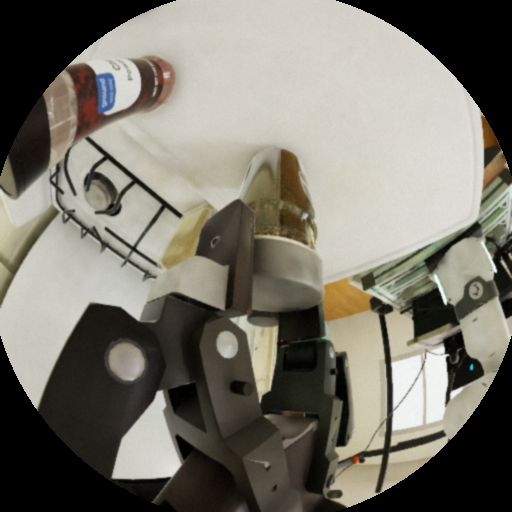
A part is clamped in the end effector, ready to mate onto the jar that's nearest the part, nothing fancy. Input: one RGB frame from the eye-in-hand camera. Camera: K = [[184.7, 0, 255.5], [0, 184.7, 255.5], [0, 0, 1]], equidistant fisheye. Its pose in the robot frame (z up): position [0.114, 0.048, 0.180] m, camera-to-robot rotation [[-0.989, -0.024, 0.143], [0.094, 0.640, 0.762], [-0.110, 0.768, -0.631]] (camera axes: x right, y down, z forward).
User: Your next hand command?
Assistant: Tilt the part's back end 10° toward the camera, pivoting on its leading end. Move the part 0.0008 m right and 0.0006 m away from the camera. Then push it straight on.
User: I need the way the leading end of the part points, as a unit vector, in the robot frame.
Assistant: [-0.02, -0.17, -0.99]
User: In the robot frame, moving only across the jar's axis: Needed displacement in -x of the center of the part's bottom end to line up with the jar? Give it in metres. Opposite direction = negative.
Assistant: 0.0008
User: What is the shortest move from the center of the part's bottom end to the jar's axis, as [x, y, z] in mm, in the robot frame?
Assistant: [-0.8, 0.7, 0.0]
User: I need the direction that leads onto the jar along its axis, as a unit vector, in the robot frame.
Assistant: [0.00, 0.00, -1.00]
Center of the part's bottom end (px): (267,267)
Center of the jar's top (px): (270,257)
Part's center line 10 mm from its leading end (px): (265,290)
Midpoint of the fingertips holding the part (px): (268,244)
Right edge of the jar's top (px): (315,261)
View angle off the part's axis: 64°
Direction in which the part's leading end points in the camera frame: [0.11, -0.86, 0.49]
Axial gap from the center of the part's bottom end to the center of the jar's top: 0.0056 m
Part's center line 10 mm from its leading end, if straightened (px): (266,288)
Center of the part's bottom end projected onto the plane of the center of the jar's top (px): (268,256)
